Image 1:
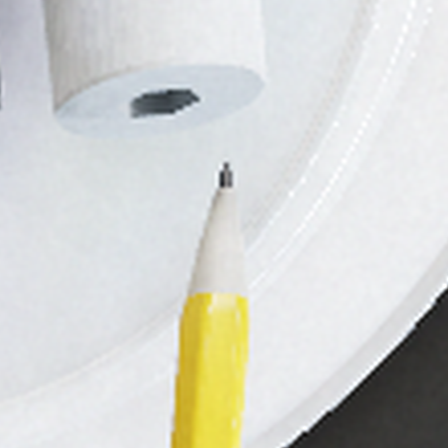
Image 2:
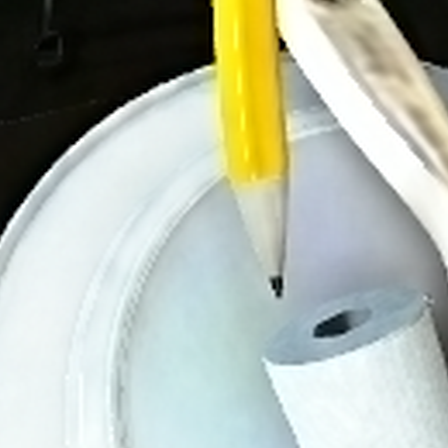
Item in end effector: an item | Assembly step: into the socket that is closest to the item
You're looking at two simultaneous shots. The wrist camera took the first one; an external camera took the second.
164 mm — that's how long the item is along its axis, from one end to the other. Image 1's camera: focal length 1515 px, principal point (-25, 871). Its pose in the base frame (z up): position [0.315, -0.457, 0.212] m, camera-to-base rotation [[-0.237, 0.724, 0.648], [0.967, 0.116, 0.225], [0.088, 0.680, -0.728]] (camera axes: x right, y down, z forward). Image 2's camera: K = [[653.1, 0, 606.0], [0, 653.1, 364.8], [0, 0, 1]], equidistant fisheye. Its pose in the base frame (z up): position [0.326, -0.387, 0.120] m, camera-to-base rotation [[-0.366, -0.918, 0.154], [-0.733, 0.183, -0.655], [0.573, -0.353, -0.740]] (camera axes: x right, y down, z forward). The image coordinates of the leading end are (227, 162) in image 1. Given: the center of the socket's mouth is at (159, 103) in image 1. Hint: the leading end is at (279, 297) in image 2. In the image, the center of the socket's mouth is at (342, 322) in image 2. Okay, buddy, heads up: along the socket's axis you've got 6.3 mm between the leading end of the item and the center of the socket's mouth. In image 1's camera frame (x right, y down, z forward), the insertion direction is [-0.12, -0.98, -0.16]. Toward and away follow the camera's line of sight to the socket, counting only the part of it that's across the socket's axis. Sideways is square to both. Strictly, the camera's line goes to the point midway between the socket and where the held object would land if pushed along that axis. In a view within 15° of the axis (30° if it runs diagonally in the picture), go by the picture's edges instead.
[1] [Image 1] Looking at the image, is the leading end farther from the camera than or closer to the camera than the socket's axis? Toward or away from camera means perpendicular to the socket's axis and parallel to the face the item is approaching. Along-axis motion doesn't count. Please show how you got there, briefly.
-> Image 1: leading end at (227, 162), socket at (159, 103)
Image 2: leading end at (279, 297), socket at (342, 322)
Let g be the gap along the axis, d the offset away from image 1's camera, and s the offset to the right in image 1
s ≈ 6.3 mm
In image 1 it looks 6.5 mm out along the axis: 0.96 g + 0.29 d - 0.01 s = 6.5
In image 2 it looks -6.1 mm across the axis (right is positive): -0.6 d - 0.8 s = -6.1
Solving: g = 6.3 mm, d = 1.8 mm
=> Farther
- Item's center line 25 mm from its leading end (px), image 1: (207, 413)
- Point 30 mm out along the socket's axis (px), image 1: (187, 406)
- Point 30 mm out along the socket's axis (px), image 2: (272, 81)
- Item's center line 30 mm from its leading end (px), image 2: (247, 36)
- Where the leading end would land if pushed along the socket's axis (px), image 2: (297, 346)
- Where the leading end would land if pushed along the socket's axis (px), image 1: (221, 97)

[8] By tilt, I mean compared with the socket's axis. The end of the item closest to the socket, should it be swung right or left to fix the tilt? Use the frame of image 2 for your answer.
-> It should be swung right.

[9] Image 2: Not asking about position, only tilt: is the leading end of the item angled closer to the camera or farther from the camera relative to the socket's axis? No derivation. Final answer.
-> Closer

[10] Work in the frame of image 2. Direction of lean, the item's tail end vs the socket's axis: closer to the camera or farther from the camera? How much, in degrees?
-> Farther, 5 degrees

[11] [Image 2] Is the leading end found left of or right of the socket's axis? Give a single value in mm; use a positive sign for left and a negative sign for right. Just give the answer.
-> 6.2

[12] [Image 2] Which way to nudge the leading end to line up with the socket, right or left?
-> Right
